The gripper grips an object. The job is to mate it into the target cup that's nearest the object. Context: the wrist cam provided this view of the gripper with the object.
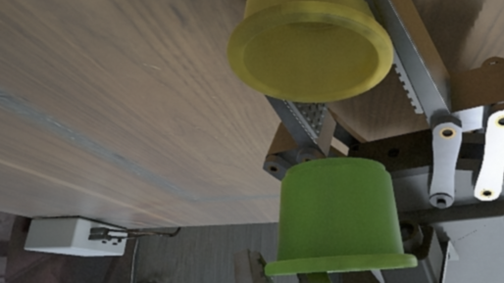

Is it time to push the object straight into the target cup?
No. Move the object 7.4 mm left and 24.5 mm closer to the camera. Then slide it straight in.
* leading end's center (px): [335, 171]
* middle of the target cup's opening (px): [311, 66]
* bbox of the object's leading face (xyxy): [285, 156, 385, 183]
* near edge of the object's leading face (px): [336, 157]
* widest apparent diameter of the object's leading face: 100 px
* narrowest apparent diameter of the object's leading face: 26 px
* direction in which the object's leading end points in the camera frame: [-0.06, -0.93, 0.36]
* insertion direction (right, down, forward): [-0.04, -0.93, 0.38]
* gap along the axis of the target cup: 29.9 mm
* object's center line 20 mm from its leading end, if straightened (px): [337, 227]
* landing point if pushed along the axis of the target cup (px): [332, 99]
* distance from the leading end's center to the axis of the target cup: 25.6 mm
